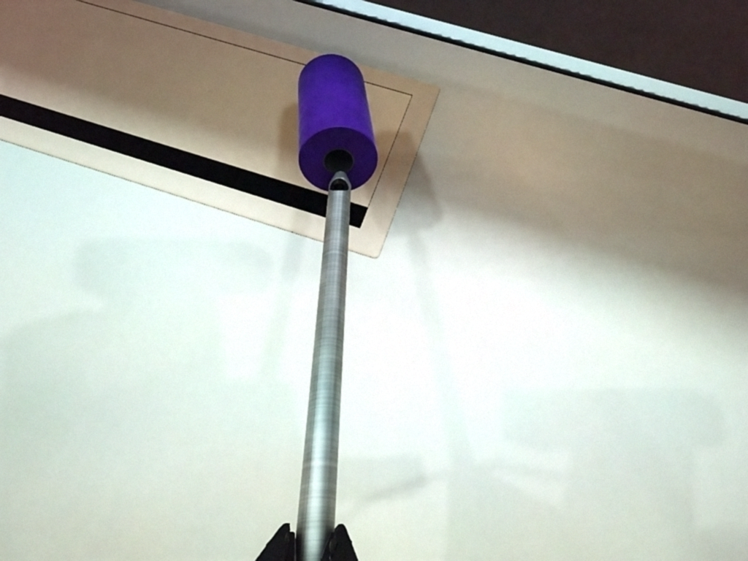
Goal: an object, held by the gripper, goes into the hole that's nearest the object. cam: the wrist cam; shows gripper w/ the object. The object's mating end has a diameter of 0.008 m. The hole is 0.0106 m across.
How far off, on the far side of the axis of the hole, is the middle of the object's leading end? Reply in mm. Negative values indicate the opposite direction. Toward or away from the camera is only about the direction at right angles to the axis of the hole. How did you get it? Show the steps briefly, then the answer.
Leading end at [340, 175], hole at [338, 161]
Gap along the axis ≈ 5.4 mm
Pushed straight in, it lands at [339, 166]
Its miss has a component of 5.2 px away from the camera
Scale that way ≈ 2.24 px/mm
Offset = 5.2 / 2.24 = 2.3 mm
Answer: +2.3
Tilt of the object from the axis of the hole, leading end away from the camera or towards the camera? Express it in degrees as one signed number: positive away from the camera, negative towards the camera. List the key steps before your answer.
If it were straight, the object would be seen about 37° from end-on
It's seen about 38° from end-on
Its back end leans 38 - 37 = 1° away from the camera, so its leading end points towards the camera
Answer: -1
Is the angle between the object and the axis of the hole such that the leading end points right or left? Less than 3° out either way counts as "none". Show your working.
Leading end at [340, 175]
50 mm back along its center line: [333, 279]
If it were straight, that would be at [350, 277]
The difference has a component of 17.5 px left
At about 3.33 px/mm, that's 17.5 / 3.33 = 5.3 mm
Its back end leans asin(5.3 / 50) = 6° that way, so its leading end points right
Answer: right
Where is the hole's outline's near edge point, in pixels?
[337, 149]
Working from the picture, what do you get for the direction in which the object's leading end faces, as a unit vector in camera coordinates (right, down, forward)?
[0.00, -0.76, 0.65]
